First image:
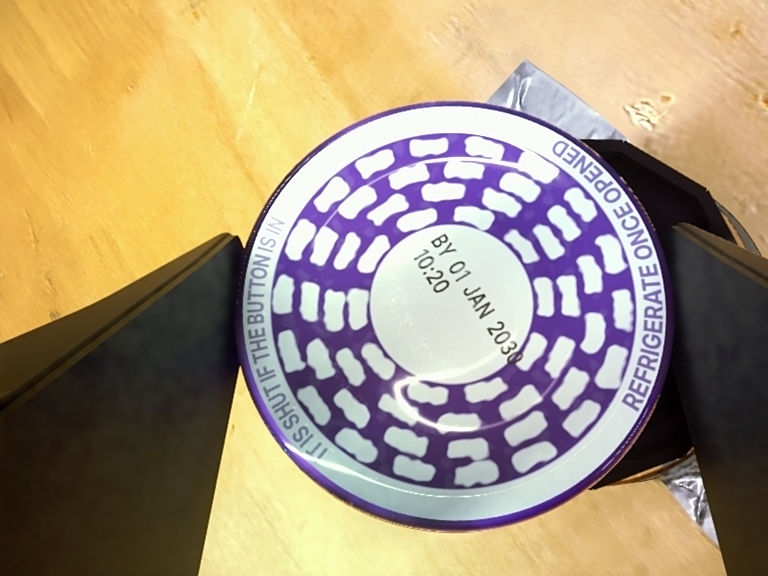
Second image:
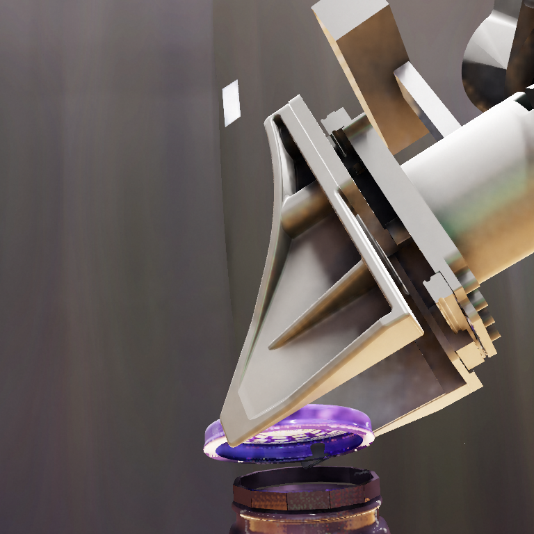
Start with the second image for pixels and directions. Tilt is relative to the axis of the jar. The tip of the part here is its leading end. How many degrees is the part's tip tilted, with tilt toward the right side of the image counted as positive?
2°
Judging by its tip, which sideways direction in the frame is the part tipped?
Right
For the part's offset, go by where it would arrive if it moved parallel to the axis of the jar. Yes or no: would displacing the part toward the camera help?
No
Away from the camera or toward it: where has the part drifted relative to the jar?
Toward it
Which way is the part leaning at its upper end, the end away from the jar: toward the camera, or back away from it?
Back away from it
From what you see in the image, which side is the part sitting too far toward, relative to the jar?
The left
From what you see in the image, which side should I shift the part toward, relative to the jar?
The right
